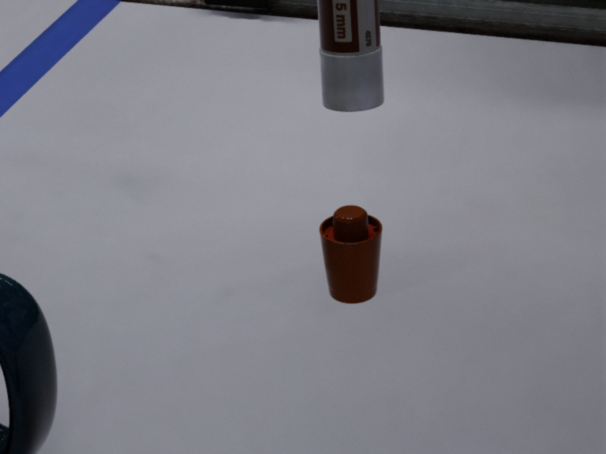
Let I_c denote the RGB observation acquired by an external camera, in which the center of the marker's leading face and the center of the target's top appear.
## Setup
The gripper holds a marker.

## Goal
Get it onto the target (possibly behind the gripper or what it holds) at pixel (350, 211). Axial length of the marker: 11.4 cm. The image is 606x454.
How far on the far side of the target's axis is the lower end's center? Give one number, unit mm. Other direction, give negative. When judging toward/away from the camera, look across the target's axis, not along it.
0.2

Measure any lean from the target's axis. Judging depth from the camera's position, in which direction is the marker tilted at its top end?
Away from the camera's position

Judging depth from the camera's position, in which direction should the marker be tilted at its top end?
Toward the camera's position

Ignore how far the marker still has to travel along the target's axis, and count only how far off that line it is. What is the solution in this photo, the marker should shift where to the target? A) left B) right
A

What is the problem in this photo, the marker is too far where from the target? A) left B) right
B

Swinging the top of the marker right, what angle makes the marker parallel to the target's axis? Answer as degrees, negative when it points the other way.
1

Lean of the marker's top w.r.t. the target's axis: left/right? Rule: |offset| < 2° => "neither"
neither
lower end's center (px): [353, 102]
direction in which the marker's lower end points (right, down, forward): [0.06, 0.93, 0.36]
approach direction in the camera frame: [0.04, 0.86, 0.50]
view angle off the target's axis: 60°
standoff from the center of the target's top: 36.1 mm
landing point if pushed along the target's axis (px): [357, 211]
